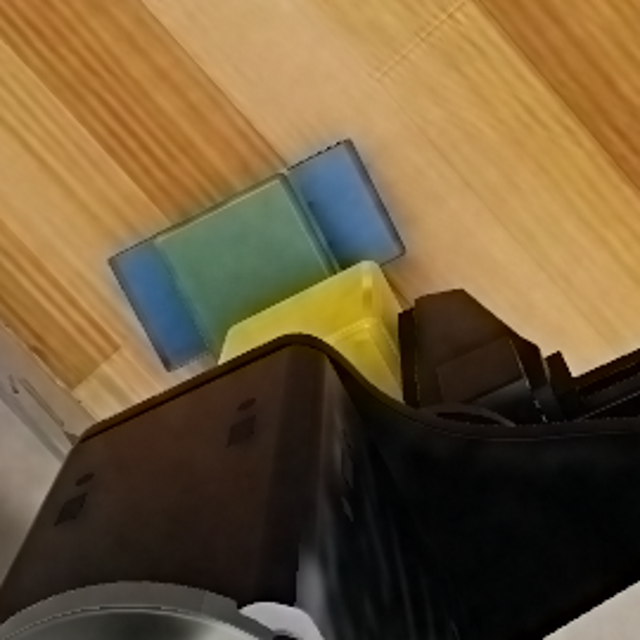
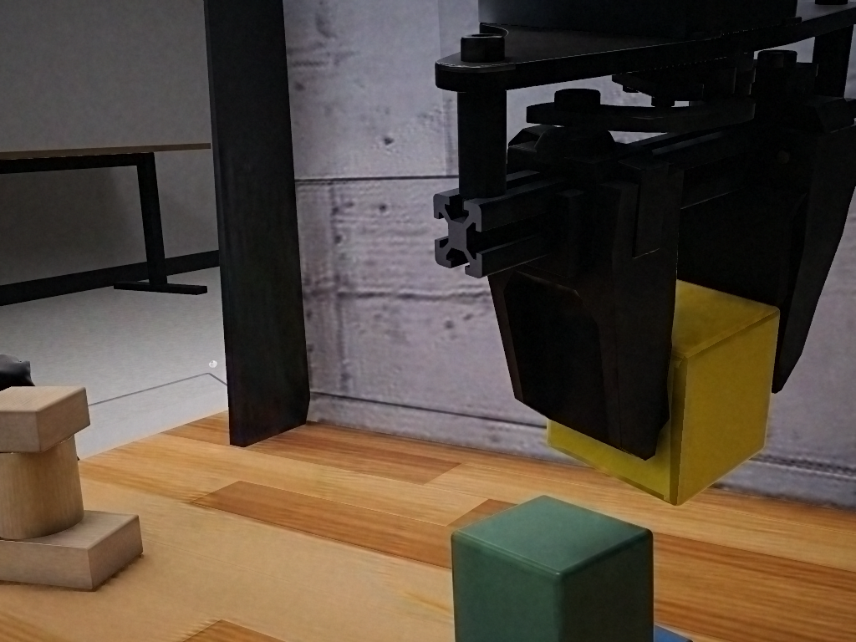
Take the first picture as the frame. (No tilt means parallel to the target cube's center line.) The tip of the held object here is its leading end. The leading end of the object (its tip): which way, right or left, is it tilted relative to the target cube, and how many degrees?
Right, 2°
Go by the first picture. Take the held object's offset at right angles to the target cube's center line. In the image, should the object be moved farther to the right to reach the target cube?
No
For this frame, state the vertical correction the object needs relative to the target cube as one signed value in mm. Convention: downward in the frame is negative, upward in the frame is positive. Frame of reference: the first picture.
+13.6 mm
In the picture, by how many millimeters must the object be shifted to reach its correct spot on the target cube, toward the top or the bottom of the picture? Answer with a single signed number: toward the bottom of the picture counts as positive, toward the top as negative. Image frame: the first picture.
-13.6 mm
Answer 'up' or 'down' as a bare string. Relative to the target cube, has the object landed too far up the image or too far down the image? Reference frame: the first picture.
down
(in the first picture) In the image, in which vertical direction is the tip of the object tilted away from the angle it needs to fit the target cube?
Up
